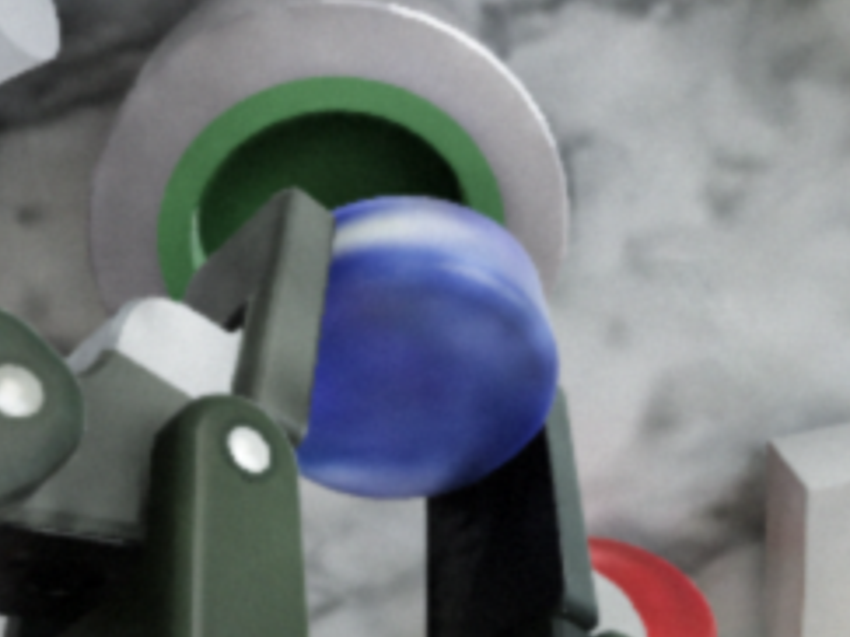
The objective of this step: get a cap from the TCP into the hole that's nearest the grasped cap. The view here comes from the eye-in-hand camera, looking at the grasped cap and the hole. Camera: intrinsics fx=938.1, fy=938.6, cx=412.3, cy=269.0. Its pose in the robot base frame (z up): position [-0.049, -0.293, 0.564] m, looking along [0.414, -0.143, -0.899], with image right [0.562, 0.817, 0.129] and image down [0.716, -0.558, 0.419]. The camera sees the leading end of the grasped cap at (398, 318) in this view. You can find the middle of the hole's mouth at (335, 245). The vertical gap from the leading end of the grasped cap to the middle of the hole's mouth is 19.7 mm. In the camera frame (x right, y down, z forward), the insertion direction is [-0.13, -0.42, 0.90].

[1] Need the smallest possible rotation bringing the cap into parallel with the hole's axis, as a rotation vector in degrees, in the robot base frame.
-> [-8, -5, 0]
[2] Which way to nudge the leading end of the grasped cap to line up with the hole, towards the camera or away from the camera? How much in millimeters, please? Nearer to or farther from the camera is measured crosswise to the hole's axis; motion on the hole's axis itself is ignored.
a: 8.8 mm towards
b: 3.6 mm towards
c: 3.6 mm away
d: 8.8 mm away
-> b
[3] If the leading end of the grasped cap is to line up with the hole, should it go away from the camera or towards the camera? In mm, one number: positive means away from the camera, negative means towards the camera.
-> -3.6
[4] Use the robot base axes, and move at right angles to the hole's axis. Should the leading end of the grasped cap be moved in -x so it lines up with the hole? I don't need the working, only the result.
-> yes
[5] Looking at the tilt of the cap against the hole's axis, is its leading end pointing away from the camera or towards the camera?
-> towards
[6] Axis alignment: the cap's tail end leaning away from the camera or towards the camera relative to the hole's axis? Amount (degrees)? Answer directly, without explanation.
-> 8.3° away
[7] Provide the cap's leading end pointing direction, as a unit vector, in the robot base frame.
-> [-0.09, 0.14, -0.99]
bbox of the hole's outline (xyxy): [192, 110, 473, 364]
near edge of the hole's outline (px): (307, 109)
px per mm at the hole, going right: 6.6
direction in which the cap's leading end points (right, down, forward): [-0.06, -0.56, 0.83]
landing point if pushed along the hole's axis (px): (383, 258)
